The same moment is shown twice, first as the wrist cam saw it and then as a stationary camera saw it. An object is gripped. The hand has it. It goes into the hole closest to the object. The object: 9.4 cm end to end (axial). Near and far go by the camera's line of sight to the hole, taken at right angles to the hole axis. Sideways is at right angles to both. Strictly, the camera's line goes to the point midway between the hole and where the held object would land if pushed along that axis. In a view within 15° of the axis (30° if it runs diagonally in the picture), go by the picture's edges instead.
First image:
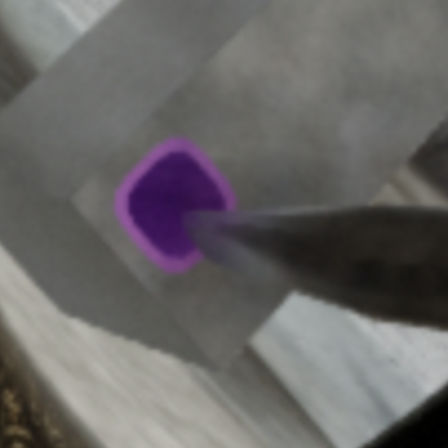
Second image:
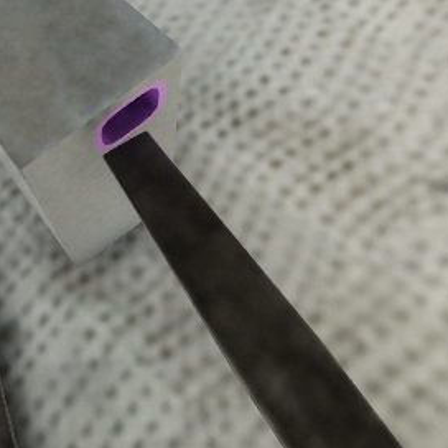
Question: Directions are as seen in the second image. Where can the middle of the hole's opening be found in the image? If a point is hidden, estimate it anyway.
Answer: [130, 117]
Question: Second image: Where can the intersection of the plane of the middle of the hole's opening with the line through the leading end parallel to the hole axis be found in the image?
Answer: [110, 129]
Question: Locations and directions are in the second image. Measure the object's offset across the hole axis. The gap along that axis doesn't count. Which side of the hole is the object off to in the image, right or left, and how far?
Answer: Left, 3.0 mm
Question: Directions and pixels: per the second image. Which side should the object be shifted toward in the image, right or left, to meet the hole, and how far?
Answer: Right, 3.0 mm
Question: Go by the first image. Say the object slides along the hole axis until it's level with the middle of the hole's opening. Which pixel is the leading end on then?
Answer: [189, 235]
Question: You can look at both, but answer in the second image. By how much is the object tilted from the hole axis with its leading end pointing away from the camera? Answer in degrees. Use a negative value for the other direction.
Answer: -5
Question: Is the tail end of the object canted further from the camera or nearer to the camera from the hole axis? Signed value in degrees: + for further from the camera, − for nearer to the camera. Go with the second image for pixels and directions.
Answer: 5
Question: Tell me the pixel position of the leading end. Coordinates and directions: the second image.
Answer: [124, 144]
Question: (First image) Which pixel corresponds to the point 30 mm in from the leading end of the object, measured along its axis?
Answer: [412, 264]
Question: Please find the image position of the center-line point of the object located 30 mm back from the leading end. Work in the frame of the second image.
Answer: [301, 392]
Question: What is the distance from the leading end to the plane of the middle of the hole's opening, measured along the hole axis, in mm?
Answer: 2.7 mm
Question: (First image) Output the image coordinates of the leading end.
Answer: [201, 237]
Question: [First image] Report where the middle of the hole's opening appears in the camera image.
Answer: [176, 205]
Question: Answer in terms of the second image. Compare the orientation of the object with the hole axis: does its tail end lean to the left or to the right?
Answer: left
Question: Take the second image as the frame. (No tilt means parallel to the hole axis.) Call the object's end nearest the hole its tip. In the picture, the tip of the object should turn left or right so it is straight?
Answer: left
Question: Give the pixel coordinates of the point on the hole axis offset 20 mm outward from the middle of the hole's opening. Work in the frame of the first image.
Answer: [274, 220]
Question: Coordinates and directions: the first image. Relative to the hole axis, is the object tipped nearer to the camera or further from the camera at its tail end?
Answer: further
